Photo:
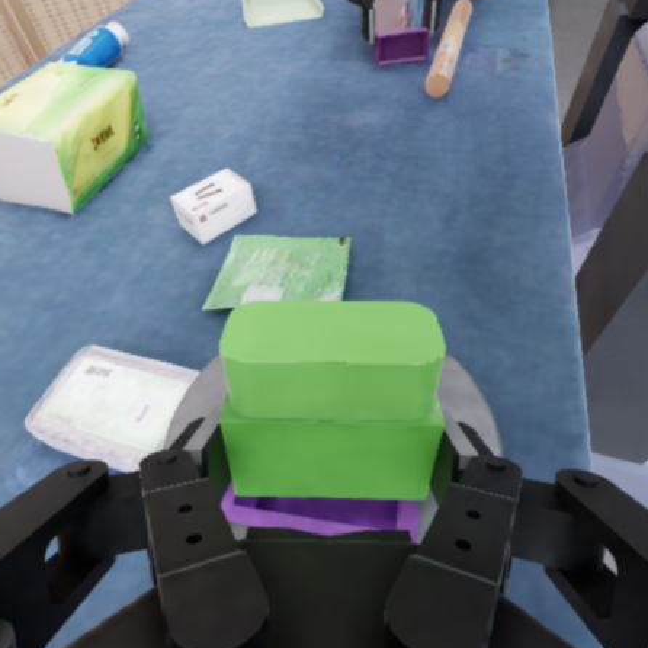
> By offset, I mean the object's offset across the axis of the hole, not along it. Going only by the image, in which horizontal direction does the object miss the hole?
Rightward
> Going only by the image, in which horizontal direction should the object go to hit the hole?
Leftward
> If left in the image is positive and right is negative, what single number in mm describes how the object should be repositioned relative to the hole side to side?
+2.2 mm
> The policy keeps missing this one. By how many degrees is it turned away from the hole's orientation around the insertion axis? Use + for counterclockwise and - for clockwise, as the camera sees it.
9°
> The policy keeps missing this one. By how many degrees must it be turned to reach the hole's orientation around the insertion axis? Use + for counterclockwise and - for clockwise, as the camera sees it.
-9°
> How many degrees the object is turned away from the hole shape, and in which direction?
9° counterclockwise
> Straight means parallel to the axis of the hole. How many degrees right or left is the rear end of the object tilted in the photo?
5° right.
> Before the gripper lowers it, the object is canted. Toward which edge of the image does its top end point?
Right
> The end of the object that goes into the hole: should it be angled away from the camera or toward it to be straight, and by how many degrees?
Away from the camera, 15°
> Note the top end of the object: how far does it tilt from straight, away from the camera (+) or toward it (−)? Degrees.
15°
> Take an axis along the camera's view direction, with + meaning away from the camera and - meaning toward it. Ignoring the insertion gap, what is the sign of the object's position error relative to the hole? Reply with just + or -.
-
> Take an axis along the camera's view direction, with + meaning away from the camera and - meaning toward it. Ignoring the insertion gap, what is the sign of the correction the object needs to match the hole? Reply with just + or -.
+
